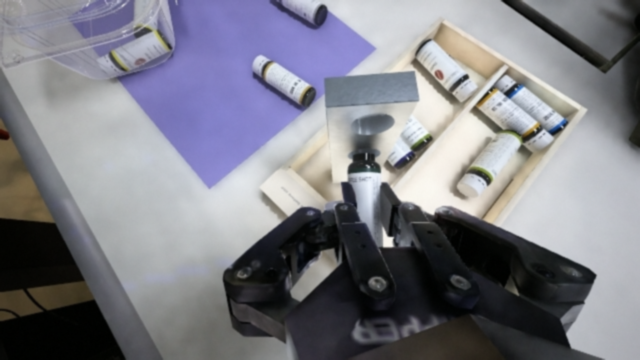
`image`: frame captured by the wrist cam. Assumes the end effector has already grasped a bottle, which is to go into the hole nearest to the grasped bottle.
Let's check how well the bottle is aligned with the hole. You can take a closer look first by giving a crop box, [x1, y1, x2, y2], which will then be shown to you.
[310, 140, 420, 250]
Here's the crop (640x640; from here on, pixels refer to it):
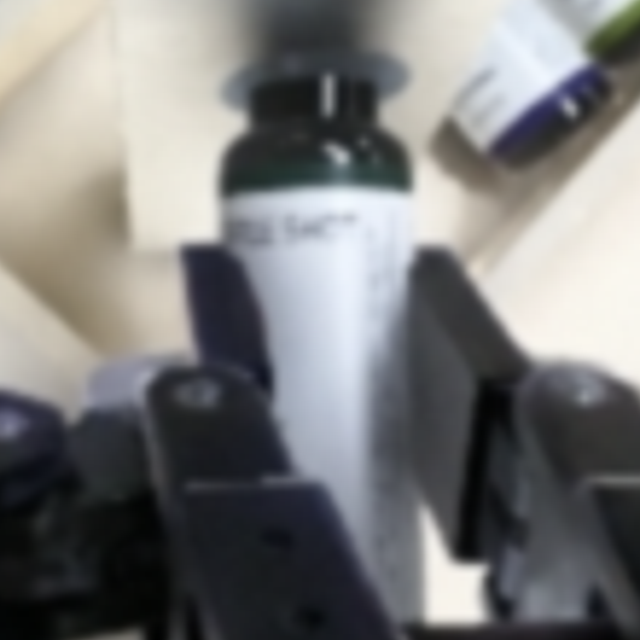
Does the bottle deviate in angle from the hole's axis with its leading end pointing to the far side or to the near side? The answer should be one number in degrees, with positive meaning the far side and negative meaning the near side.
-9
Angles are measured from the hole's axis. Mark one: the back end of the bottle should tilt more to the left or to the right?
right
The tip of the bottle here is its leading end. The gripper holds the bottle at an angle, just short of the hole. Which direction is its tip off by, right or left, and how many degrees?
Right, 3 degrees
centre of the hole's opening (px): (314, 86)
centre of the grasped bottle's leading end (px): (311, 89)
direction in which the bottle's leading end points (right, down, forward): [-0.01, -0.99, 0.10]
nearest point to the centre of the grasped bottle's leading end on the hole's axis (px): (315, 99)
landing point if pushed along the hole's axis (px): (310, 77)
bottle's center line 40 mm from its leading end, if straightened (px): (339, 411)
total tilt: 10°
